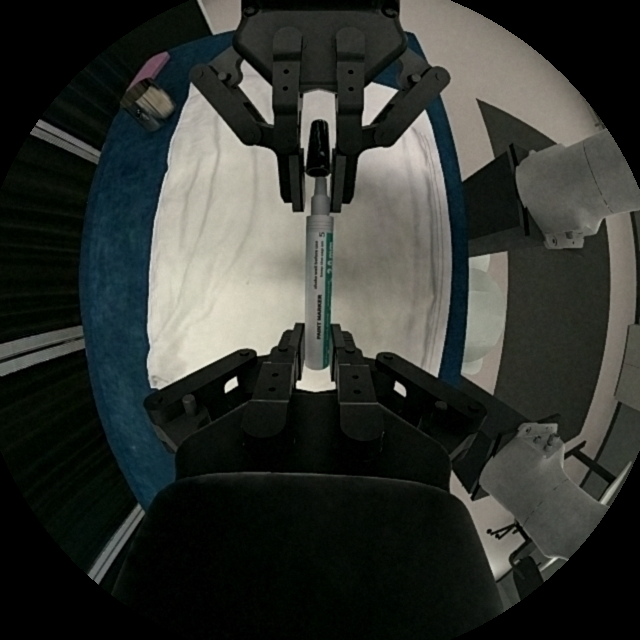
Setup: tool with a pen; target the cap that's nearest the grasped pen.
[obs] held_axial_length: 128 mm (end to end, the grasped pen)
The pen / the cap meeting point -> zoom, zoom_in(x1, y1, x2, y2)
zoom_in(270, 140, 370, 240)
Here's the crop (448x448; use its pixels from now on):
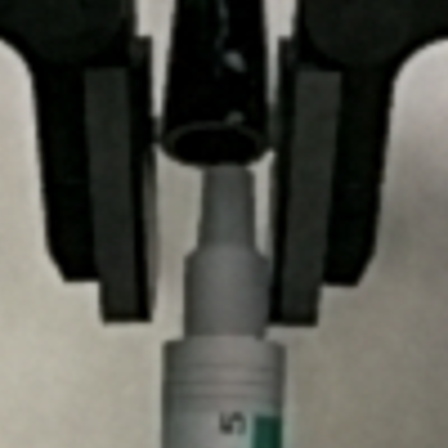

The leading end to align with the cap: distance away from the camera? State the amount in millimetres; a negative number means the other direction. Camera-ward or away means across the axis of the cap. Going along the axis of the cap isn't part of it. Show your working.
Leading end at (229, 128), cap at (214, 146)
Gap along the axis ≈ 1.1 mm
Pushed straight in, it lands at (229, 122)
Its miss has a component of 24.6 px toward the camera
Scale that way ≈ 3.24 px/mm
Offset = 24.6 / 3.24 = 7.6 mm
Final answer: 7.6

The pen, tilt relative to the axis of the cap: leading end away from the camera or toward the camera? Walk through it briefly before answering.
Leading end at (229, 128)
30 mm back along its center line: (224, 334)
If it were straight, that would be at (224, 326)
The difference has a component of 10.5 px away from the camera
At about 2.32 px/mm, that's 10.5 / 2.32 = 4.5 mm
Its tail end leans asin(4.5 / 30) = 9° that way, so its leading end points toward the camera
Final answer: toward
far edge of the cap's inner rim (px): (214, 164)
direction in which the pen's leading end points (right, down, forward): [0.02, -0.96, -0.28]
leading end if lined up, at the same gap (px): (214, 152)
